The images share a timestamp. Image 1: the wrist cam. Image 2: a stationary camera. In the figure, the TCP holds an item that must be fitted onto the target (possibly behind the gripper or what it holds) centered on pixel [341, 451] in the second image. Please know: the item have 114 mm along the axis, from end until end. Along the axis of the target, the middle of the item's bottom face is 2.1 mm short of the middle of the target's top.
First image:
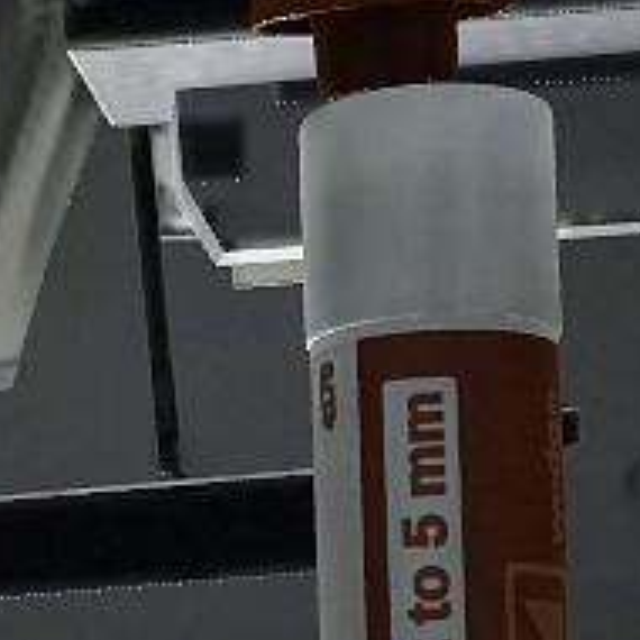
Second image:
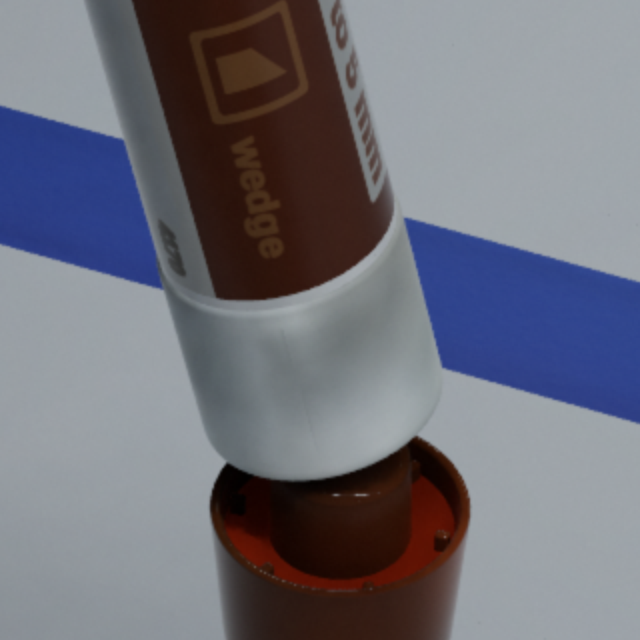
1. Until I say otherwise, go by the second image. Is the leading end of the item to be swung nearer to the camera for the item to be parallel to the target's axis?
no
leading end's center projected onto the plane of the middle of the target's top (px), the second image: (323, 422)
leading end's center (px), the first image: (424, 120)
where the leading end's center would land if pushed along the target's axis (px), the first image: (423, 90)
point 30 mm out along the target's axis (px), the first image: (412, 512)

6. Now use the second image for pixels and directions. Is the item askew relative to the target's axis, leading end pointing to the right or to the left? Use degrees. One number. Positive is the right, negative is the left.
13

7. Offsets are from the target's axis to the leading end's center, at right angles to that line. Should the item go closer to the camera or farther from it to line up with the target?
Closer

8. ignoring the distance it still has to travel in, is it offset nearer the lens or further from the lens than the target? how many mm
further from the lens, 3.0 mm
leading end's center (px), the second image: (324, 401)

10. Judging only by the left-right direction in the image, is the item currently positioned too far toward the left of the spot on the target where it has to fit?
Yes

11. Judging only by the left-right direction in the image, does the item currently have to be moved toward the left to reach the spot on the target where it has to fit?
No
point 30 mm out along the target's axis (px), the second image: (348, 135)
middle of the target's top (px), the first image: (388, 95)
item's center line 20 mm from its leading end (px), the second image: (265, 188)
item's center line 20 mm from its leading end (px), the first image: (434, 398)
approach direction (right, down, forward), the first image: [-0.07, -0.99, -0.13]

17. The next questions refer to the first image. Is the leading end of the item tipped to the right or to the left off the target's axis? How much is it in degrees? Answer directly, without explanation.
1° right

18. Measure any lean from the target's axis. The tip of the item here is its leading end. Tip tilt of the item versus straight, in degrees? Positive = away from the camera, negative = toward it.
+13°

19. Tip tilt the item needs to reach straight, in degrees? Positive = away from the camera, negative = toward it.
-13°
